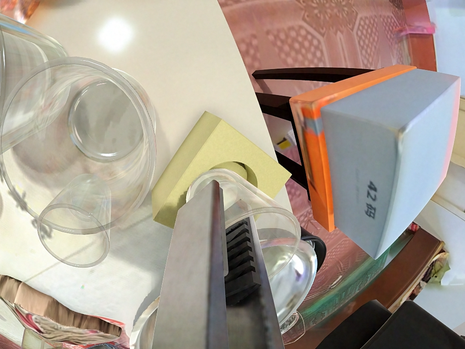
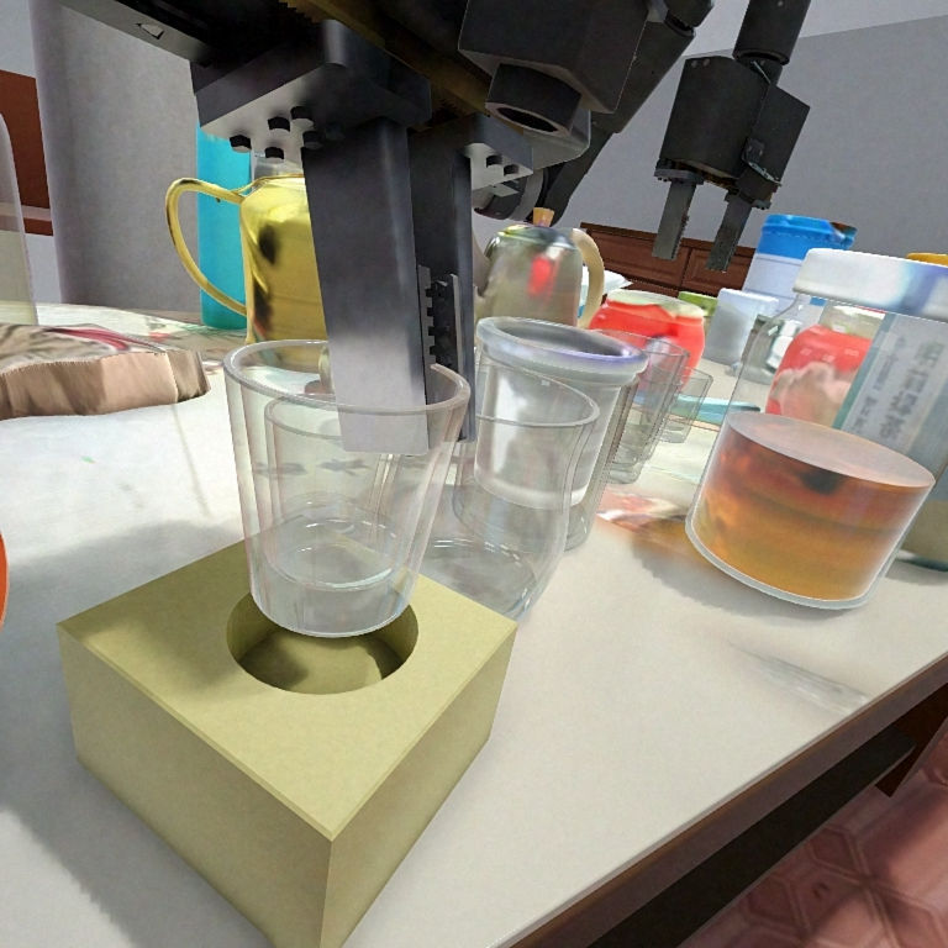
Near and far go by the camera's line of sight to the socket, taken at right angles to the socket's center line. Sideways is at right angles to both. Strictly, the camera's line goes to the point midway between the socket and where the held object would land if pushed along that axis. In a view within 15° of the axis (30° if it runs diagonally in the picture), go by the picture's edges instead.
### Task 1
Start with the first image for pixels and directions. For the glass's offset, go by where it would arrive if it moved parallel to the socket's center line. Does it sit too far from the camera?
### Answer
No.
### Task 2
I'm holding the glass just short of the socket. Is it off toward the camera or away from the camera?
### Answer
It's off toward the camera.
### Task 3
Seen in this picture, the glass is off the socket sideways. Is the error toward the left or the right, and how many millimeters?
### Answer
Toward the left, 7.6 mm
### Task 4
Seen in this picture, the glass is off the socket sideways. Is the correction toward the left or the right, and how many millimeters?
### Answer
Toward the right, 7.6 mm
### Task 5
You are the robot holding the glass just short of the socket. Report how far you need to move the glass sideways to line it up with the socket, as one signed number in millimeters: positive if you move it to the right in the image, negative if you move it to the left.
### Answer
+7.6 mm
